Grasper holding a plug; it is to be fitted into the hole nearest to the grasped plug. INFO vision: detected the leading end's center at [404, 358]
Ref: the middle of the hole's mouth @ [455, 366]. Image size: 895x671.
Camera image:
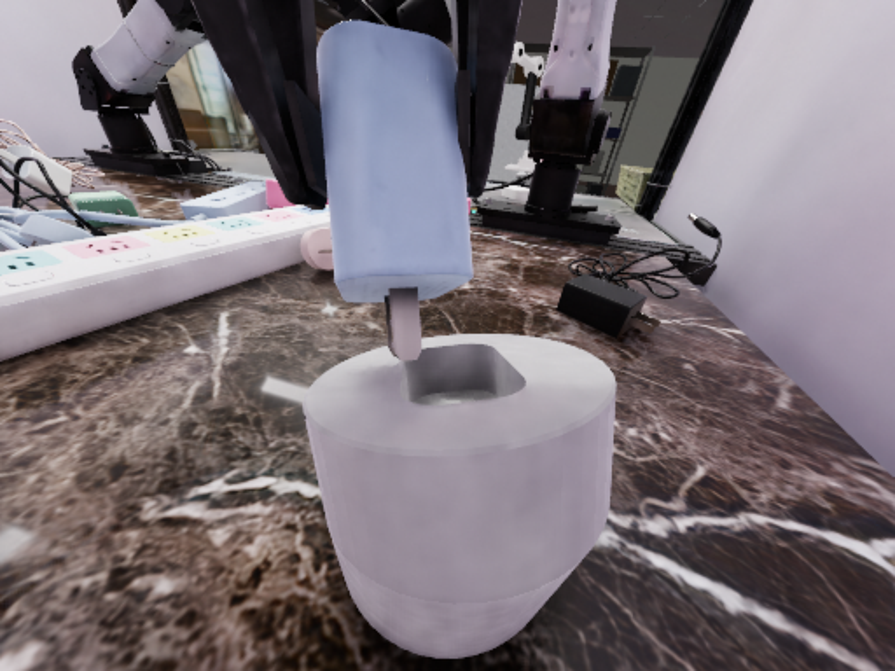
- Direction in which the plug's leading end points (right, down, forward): [0.07, 1.00, 0.02]
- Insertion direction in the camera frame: [0.08, 0.97, 0.23]
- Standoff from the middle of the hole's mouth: 6 mm
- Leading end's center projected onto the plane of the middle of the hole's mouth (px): [407, 381]
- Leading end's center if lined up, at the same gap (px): [453, 345]
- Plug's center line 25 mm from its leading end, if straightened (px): [391, 251]
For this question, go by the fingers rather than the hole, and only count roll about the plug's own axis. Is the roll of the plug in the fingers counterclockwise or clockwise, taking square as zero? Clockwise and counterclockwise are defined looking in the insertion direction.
Counterclockwise
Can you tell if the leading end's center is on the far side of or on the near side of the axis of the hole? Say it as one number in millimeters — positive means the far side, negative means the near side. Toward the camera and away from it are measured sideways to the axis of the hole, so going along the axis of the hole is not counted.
-8
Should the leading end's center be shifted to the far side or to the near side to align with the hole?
Far side
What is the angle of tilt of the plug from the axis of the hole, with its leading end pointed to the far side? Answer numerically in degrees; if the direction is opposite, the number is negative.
-12
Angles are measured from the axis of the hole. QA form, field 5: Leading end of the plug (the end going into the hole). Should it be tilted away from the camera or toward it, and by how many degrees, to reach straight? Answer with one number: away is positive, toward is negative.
12°
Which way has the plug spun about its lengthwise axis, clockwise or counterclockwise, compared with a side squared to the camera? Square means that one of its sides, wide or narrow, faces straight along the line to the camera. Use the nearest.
Counterclockwise
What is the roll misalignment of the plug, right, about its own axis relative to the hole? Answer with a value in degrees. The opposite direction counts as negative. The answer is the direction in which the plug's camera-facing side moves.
+11
